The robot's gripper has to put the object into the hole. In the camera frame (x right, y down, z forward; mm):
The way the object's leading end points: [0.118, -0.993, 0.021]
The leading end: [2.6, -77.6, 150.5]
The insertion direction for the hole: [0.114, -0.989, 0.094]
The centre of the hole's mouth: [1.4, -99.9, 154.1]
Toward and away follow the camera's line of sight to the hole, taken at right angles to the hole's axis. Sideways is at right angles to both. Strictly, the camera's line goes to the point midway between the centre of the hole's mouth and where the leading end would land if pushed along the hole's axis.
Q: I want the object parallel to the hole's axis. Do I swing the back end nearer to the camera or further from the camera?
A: Nearer
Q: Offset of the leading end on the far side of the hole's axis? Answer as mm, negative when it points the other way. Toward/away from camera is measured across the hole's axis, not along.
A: -1.7
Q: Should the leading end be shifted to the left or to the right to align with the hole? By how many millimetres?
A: Left, 3.6 mm
